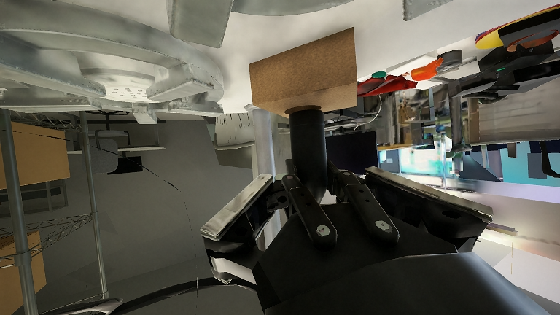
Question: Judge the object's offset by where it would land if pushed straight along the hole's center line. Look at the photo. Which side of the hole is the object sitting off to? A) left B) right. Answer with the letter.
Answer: B
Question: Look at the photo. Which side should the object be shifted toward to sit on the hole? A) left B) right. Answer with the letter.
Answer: A
